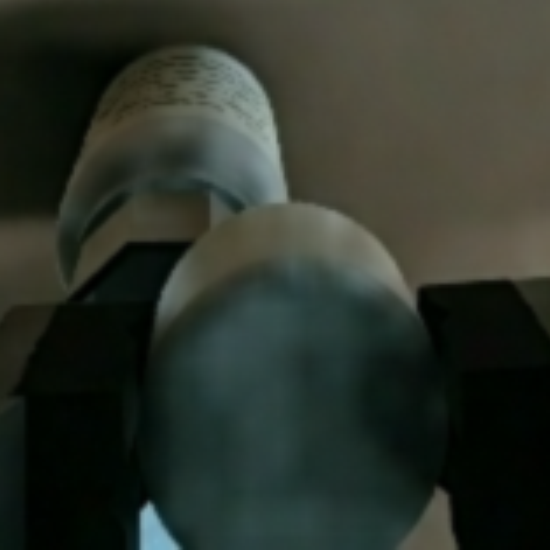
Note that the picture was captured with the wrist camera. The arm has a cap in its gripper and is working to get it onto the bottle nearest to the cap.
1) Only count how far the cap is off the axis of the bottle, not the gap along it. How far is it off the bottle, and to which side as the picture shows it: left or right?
13.4 mm to the right

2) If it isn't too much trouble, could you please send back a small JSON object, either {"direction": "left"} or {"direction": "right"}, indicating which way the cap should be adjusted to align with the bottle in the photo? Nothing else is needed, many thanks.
{"direction": "left"}

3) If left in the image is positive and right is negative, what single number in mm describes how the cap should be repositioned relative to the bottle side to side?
+13.4 mm

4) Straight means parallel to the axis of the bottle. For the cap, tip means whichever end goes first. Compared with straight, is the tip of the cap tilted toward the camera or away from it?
The tip is tilted 9° away from the camera.

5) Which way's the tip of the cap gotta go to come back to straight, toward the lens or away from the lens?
Toward

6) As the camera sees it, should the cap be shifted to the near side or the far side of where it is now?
the far side

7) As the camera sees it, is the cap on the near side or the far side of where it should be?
the near side

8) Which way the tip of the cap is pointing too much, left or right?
It points too much to the right.
